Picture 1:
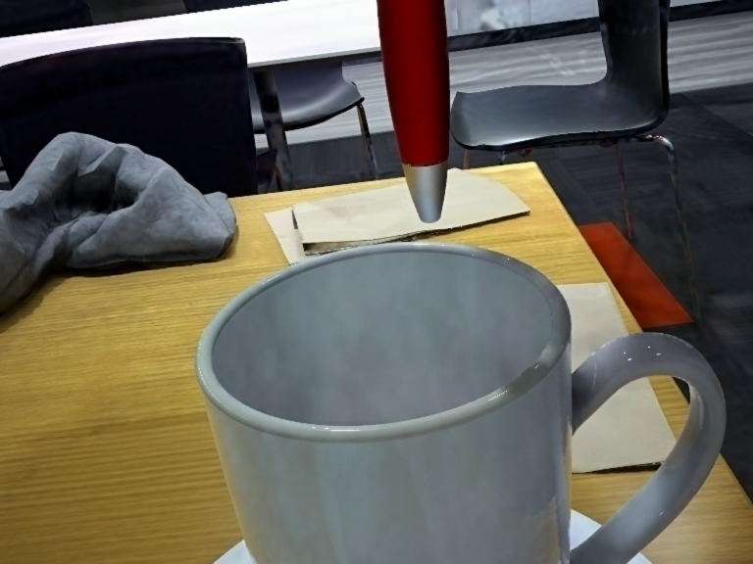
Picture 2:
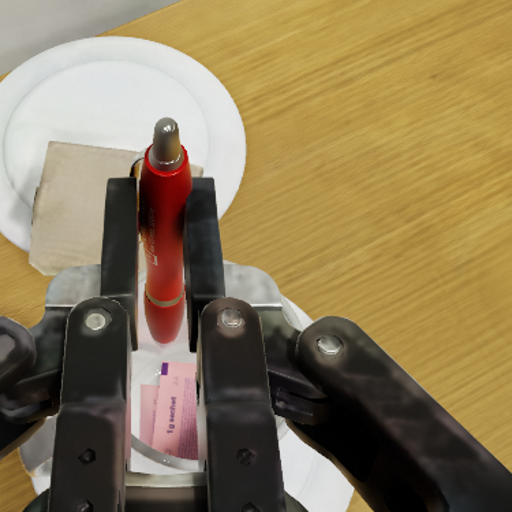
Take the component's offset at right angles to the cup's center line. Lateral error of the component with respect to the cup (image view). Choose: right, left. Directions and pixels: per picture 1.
Right
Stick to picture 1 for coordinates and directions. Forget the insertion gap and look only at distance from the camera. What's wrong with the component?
Too close to the camera.
